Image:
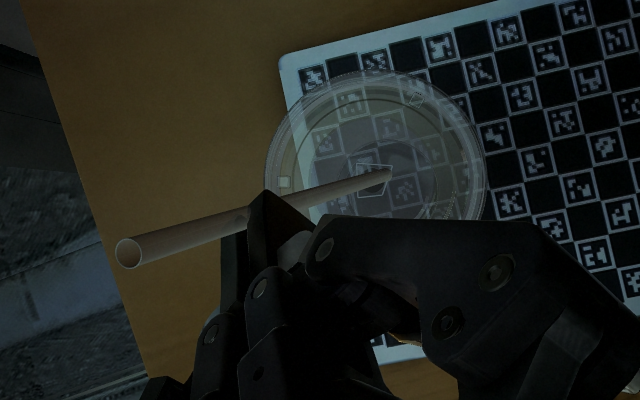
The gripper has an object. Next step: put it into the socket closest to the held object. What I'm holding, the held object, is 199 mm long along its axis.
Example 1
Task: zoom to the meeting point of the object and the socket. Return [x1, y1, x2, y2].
[330, 140, 430, 240]
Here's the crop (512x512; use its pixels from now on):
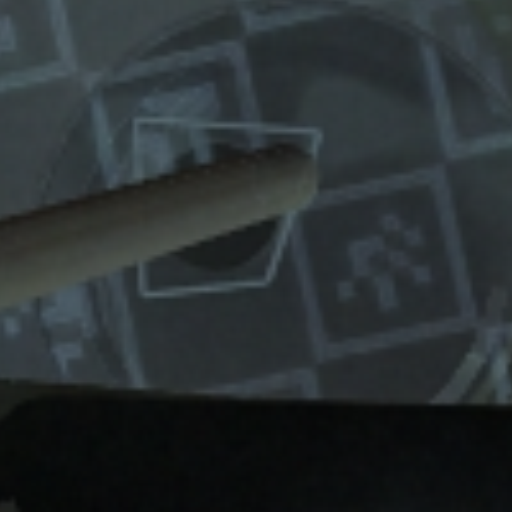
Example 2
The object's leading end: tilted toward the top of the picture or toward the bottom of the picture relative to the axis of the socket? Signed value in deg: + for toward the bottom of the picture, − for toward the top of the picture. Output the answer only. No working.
-6.4
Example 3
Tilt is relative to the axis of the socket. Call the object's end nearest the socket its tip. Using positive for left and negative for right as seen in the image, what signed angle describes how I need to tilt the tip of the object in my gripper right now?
10.3°
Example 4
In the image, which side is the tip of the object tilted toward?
Right
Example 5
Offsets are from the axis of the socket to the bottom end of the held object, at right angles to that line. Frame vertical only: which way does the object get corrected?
Toward the bottom
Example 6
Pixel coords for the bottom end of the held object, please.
[284, 176]
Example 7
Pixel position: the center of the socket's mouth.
[216, 189]
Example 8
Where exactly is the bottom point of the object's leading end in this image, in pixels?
[285, 212]
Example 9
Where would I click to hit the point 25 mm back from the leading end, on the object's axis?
[207, 200]
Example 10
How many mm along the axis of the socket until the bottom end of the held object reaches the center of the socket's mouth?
Can't tell exactly when looking along the axis: probably 0 to 26 mm. A side view would settle it.
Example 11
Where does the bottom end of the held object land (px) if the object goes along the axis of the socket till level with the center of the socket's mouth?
[291, 180]
